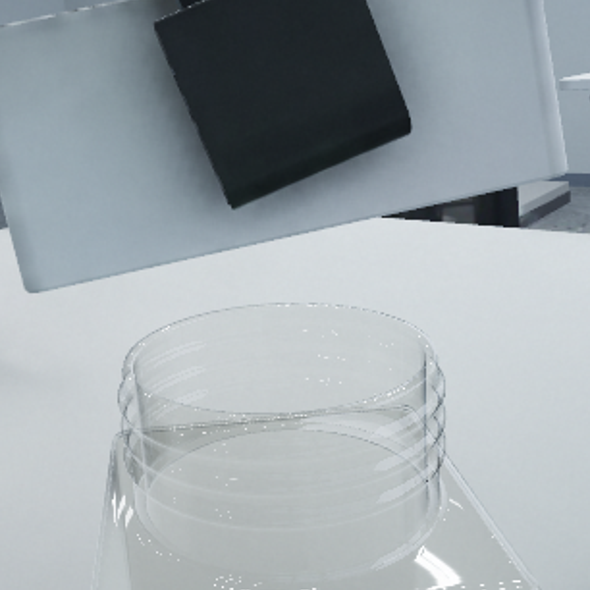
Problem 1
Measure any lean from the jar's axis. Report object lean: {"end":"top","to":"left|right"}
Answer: {"end":"top","to":"left"}
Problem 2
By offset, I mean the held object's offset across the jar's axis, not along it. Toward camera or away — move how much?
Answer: 4.4 mm away from the camera.
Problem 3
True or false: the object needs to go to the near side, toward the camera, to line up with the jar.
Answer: False
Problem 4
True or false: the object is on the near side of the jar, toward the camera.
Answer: True
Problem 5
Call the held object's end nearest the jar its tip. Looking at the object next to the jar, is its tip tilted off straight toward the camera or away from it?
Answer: Its tip is tilted off toward the camera.
